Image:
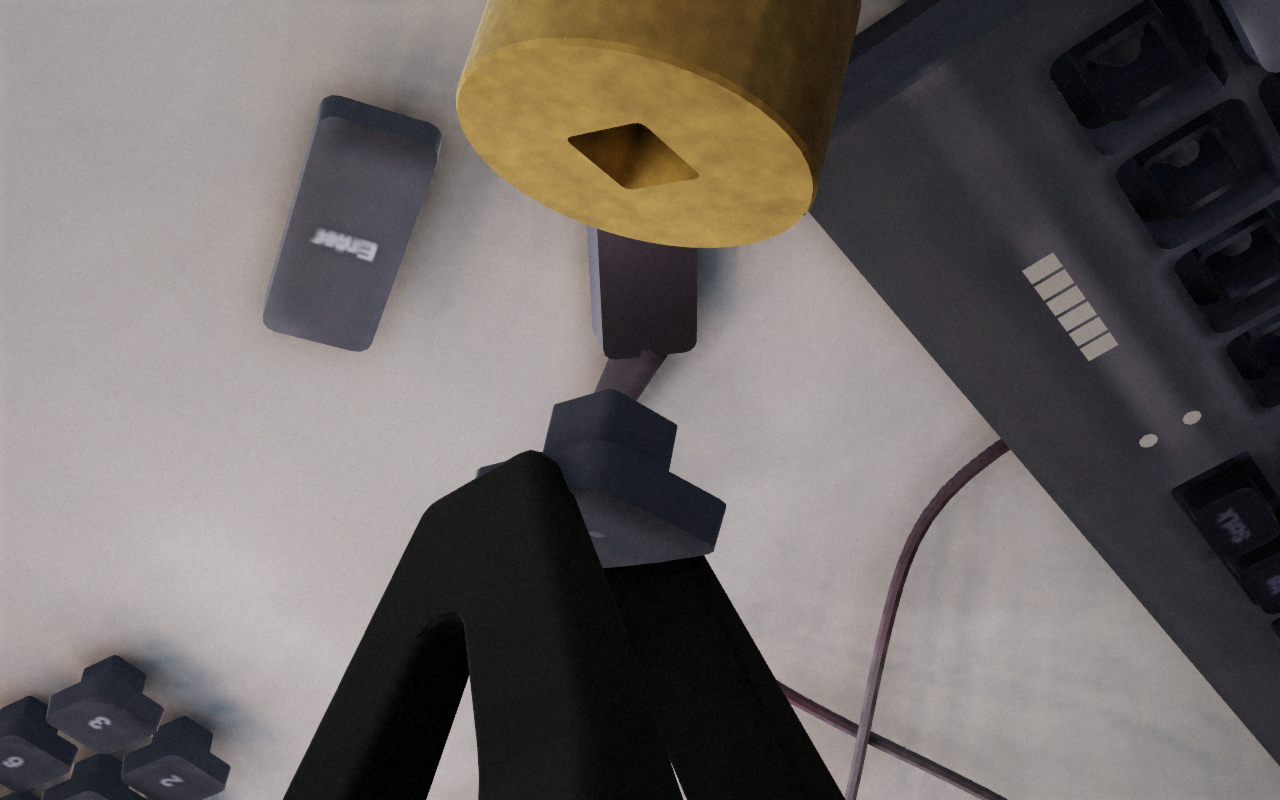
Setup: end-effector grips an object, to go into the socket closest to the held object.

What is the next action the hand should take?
Tilt the object's rear end 3° left and 5° farther from the camera, pivoting on its leading end. Turn it 8° clockwise, as seen from its rear end. Move the object 4.9 mm left and 3.2 mm closer to the camera. Then slide it straight in.

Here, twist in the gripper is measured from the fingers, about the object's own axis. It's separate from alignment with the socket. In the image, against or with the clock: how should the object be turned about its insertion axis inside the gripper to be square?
with the clock

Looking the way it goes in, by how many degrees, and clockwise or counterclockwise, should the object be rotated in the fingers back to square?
It should be rotated 2° clockwise back to square.

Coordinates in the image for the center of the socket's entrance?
(633, 157)

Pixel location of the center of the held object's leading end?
(615, 416)

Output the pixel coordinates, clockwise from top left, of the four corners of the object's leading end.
(549, 405), (612, 387), (681, 427), (617, 442)

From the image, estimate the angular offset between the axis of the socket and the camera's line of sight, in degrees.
62°

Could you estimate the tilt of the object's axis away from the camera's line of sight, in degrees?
67°

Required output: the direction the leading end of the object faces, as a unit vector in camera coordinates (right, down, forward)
[0.18, -0.89, 0.41]

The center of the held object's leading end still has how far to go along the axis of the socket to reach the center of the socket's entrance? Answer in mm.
24.0 mm

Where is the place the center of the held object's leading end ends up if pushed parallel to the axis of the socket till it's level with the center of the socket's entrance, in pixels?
(678, 187)

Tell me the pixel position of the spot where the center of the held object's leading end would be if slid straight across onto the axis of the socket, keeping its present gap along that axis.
(565, 390)

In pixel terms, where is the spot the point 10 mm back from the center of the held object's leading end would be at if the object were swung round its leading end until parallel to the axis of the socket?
(586, 519)
